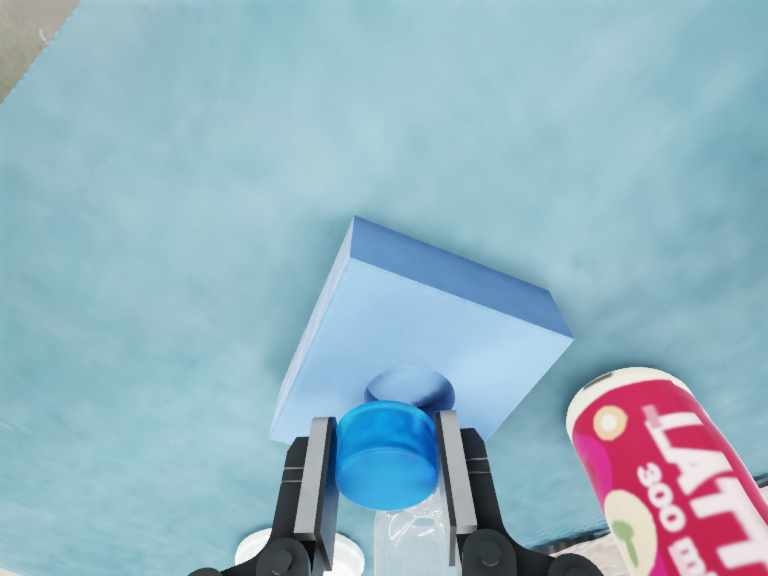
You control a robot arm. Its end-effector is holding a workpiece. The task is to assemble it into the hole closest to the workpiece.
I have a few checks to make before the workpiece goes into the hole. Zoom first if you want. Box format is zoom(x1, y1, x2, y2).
zoom(250, 250, 500, 500)
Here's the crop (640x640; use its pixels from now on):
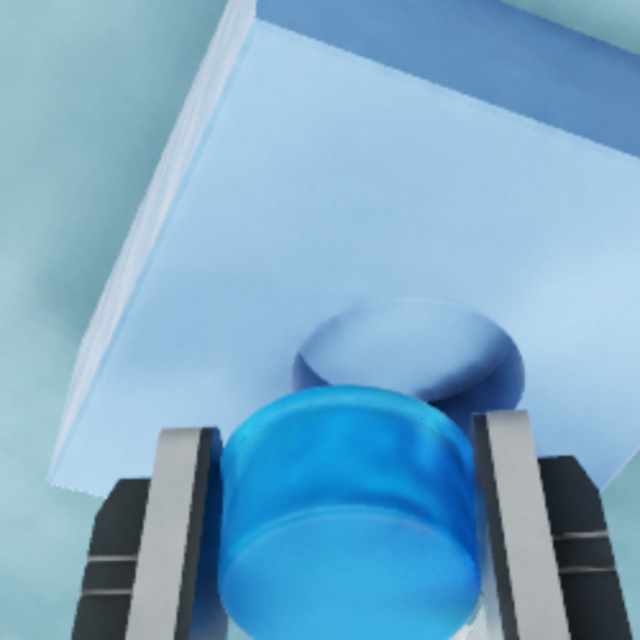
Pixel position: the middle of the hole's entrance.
x=408, y=382
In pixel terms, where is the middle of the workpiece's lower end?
x=348, y=471
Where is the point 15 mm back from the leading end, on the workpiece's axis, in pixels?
x=350, y=576
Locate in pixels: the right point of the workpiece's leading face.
x=478, y=466
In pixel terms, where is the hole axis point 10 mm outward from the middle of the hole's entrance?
x=411, y=437
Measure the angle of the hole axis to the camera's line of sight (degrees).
48 degrees
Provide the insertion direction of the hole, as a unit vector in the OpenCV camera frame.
[0.00, -0.56, 0.83]
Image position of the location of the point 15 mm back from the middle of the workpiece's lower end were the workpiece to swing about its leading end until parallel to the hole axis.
x=348, y=578
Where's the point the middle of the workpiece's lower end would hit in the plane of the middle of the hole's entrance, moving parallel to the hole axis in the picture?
x=347, y=349
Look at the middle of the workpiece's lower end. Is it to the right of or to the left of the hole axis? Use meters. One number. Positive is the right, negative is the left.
-0.0085
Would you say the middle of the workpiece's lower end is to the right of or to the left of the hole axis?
left
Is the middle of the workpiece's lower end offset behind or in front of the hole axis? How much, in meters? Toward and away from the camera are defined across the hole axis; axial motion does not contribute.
in front, 0.0070 m
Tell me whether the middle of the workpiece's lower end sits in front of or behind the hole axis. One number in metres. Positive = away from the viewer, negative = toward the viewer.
-0.0070
